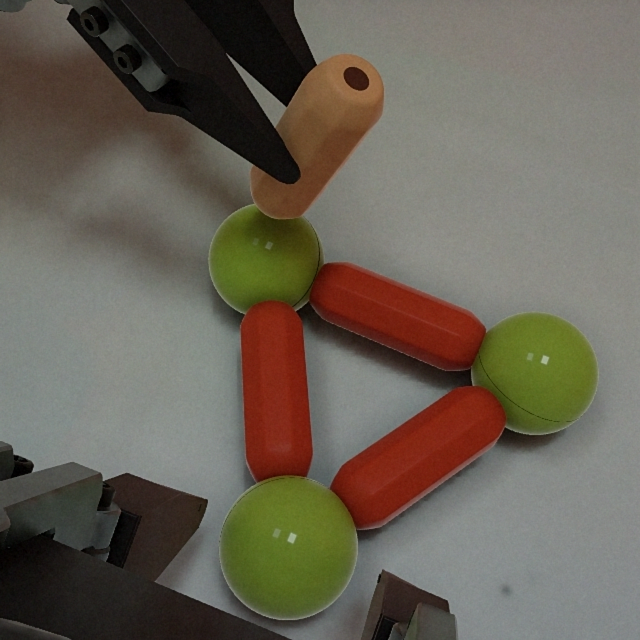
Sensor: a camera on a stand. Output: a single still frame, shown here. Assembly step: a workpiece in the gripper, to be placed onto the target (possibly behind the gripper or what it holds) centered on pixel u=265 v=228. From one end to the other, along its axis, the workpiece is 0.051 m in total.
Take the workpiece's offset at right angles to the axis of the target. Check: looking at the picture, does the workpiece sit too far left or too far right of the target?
Too far right

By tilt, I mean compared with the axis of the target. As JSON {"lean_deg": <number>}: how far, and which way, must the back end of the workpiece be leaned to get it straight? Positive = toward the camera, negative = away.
{"lean_deg": -5.4}

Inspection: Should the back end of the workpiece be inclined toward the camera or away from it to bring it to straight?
The back end should be inclined 5.4° away from the camera.

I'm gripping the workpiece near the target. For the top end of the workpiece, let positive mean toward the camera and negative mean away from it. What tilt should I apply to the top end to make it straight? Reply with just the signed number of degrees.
-5.4

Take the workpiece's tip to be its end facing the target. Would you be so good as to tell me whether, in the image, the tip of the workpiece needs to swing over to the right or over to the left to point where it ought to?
It needs to swing 20.0° over to the right.

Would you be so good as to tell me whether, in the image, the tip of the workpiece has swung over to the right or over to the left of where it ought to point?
It has swung 20.0° over to the left.

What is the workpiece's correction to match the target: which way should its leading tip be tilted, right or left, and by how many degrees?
Right, 20.0 degrees
